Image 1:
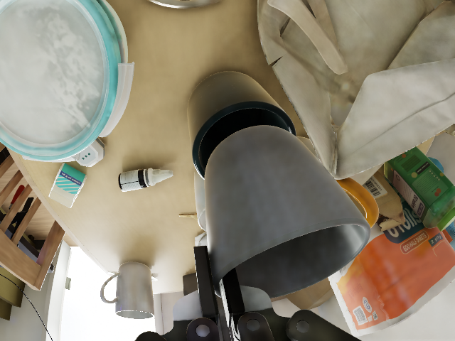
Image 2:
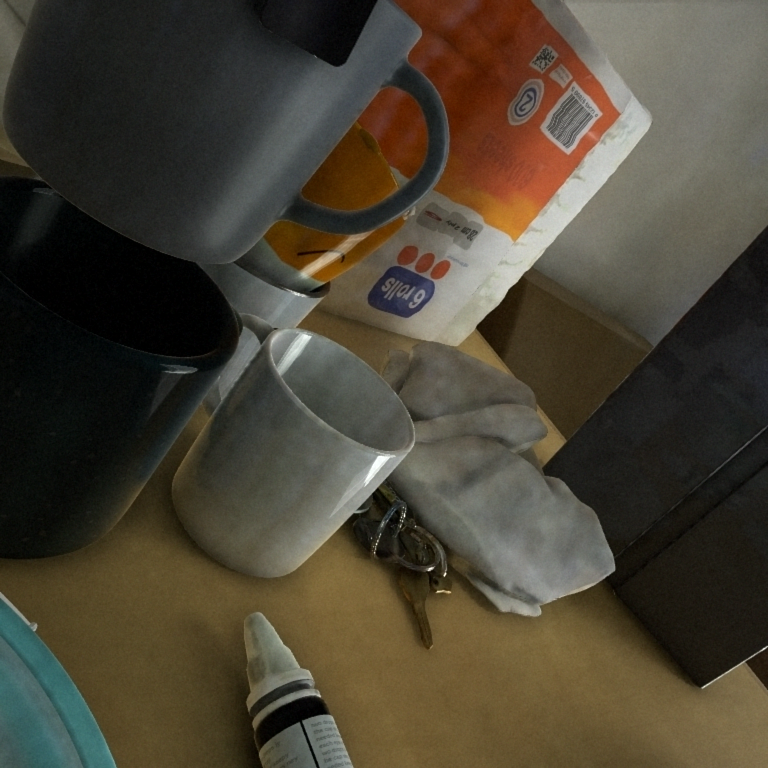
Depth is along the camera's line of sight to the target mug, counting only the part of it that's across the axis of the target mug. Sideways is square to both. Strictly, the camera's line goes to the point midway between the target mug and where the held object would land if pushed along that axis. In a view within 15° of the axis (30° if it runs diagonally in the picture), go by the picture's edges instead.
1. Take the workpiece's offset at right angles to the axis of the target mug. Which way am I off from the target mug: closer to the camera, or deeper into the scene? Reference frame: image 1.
Closer to the camera.
